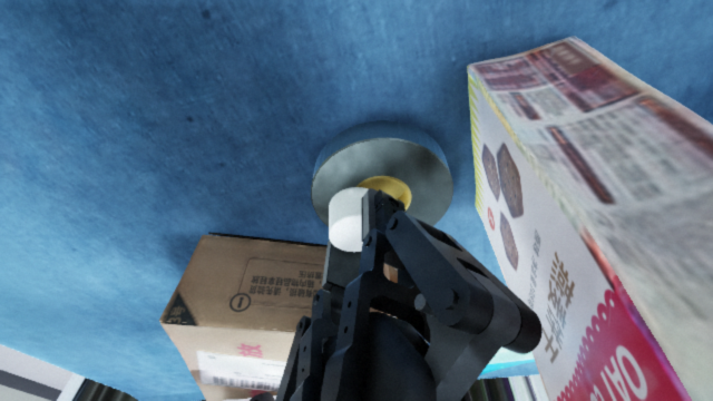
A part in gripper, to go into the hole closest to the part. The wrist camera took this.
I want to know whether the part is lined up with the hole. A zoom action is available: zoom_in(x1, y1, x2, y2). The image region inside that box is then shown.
zoom_in(260, 130, 430, 300)
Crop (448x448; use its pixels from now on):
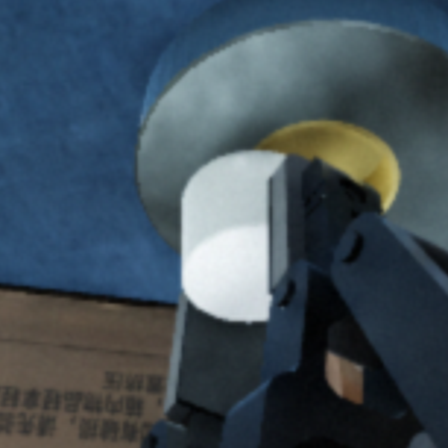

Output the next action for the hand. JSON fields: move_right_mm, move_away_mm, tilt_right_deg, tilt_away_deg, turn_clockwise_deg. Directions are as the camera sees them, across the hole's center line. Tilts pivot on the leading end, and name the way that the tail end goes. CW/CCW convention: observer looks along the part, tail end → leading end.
{"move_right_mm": 16.6, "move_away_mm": -0.2, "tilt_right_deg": -7, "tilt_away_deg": -3, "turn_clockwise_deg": 0}

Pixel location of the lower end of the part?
(249, 197)

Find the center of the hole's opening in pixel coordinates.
(319, 182)

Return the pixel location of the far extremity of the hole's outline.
(318, 233)

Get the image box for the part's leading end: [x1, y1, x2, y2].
[182, 148, 314, 241]

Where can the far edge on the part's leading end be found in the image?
(251, 241)

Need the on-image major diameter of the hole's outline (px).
146 px

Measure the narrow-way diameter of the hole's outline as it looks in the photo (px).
107 px

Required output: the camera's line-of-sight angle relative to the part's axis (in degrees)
47°

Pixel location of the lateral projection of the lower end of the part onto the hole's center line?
(320, 196)

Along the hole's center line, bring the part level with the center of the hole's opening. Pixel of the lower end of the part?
(249, 184)

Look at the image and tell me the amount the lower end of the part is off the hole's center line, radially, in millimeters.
16.6 mm
